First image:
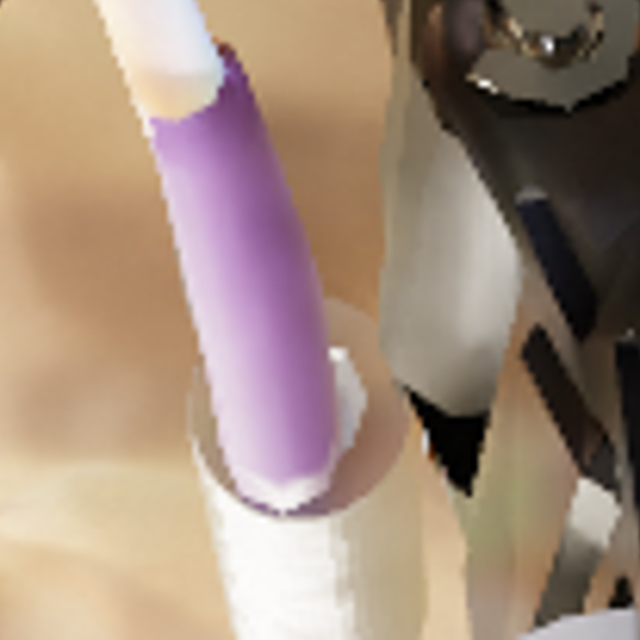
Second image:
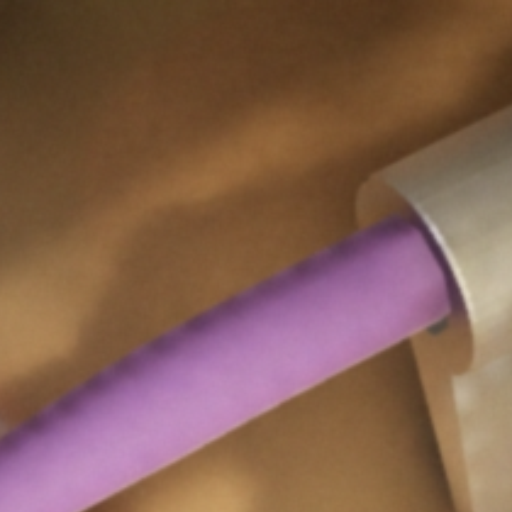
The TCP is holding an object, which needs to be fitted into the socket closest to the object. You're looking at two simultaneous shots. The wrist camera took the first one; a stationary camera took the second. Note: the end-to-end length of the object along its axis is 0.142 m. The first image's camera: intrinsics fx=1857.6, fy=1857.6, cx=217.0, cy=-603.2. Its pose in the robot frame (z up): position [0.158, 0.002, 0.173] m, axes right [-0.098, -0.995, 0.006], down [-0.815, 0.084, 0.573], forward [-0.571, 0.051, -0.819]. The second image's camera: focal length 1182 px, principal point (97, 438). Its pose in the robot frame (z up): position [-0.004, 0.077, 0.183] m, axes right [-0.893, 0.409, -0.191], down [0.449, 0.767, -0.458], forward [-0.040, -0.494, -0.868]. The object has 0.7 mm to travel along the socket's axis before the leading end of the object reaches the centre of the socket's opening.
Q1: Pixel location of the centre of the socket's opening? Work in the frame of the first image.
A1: (299, 400)

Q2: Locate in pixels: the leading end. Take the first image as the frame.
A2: (282, 446)

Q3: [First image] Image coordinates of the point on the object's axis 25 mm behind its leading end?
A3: (261, 319)

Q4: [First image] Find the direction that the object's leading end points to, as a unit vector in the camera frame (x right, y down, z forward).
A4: [0.10, 0.82, 0.56]

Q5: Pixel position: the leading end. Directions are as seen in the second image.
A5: (418, 267)

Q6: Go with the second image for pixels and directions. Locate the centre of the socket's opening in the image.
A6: (411, 278)

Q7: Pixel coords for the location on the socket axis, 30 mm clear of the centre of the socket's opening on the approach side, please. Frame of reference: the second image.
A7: (173, 398)

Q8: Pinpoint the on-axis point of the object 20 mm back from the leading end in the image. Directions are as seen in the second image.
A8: (253, 352)

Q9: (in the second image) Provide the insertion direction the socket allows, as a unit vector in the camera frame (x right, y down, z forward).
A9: [0.89, -0.45, 0.04]

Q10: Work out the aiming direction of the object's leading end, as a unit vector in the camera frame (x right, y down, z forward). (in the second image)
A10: [0.89, -0.46, 0.03]

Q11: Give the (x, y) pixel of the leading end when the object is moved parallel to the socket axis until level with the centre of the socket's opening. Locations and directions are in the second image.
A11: (423, 264)

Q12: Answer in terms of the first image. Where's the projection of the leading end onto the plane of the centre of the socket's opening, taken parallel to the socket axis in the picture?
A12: (283, 449)

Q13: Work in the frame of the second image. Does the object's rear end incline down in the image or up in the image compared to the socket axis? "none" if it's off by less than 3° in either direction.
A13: none

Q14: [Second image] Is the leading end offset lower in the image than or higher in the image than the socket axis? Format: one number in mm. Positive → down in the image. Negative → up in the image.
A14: -0.8

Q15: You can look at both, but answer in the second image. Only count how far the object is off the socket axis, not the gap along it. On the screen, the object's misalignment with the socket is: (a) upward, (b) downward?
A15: (a) upward

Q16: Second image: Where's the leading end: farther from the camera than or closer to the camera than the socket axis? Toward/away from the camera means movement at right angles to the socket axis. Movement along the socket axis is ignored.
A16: closer

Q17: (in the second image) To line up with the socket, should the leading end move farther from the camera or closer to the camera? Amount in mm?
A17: 5.4 mm farther
